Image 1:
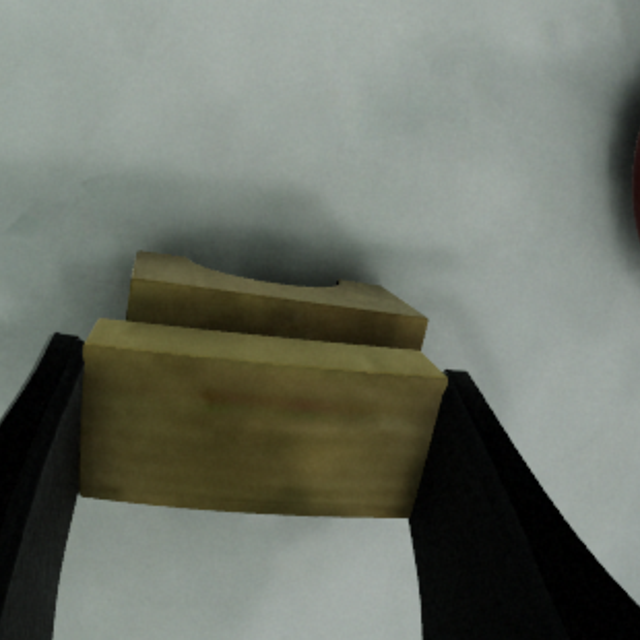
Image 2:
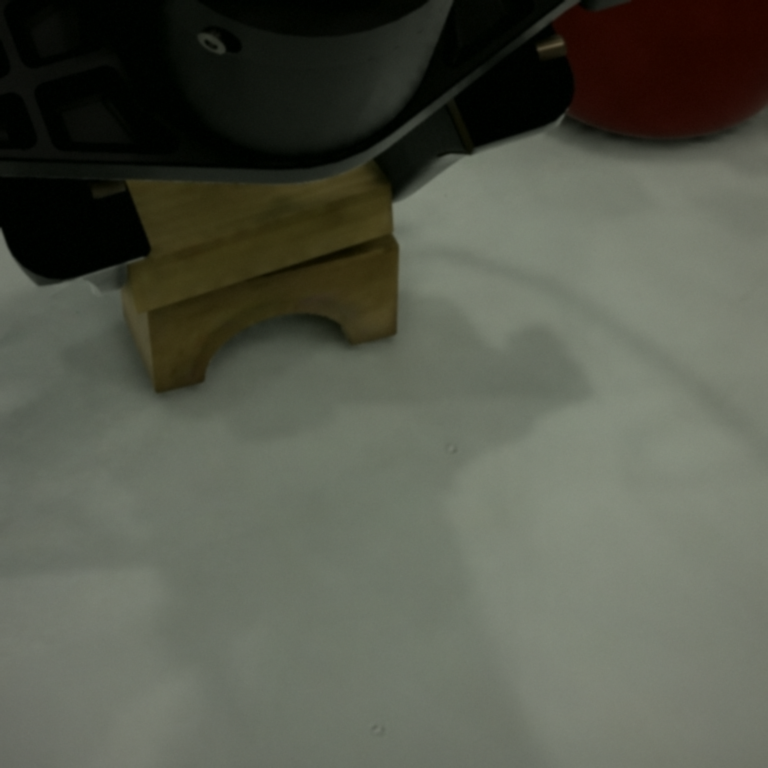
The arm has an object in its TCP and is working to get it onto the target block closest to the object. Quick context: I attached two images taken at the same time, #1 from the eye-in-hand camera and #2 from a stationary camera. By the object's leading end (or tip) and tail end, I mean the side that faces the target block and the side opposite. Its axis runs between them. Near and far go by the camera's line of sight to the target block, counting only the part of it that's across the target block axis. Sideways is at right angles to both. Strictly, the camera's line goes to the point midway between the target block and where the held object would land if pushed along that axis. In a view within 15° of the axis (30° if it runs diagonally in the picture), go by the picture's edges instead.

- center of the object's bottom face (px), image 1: [254, 407]
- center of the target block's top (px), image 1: [275, 371]
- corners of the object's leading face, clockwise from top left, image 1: [97, 316], [421, 349], [389, 479], [91, 457]
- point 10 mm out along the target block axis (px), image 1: [286, 392]
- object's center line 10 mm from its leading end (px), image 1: [259, 432]
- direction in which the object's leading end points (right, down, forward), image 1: [-0.08, -0.24, 0.97]
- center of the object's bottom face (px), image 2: [245, 235]
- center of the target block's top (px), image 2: [255, 234]
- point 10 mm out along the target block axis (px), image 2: [254, 200]
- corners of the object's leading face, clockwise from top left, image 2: [97, 237], [345, 160], [394, 233], [137, 316]
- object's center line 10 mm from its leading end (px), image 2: [240, 200]
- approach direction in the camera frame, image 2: [-0.02, 0.72, 0.69]
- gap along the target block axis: 5.3 mm
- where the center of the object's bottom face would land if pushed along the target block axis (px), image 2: [246, 253]
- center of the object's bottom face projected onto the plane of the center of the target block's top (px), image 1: [250, 395]
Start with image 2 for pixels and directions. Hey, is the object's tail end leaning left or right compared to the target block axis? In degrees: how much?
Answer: left, 3.8 degrees
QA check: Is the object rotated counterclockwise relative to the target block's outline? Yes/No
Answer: Yes
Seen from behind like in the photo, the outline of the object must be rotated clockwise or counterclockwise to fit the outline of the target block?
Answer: clockwise
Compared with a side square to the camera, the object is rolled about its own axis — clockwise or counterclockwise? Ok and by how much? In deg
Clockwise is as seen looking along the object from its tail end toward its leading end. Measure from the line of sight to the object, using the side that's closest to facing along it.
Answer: counterclockwise, 15.2 degrees
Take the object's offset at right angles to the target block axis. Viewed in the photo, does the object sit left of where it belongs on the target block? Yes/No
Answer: Yes
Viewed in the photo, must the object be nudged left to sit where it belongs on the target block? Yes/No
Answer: No
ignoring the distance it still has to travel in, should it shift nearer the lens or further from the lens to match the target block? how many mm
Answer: further from the lens, 6.6 mm
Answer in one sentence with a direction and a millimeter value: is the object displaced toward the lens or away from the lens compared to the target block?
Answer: It is displaced 6.6 mm toward the lens.
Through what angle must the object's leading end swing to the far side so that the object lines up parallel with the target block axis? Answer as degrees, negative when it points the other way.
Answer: -1.2
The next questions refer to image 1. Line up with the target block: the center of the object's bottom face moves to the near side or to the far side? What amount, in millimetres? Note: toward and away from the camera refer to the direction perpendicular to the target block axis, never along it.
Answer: near side, 2.7 mm
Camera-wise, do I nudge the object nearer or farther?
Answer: nearer
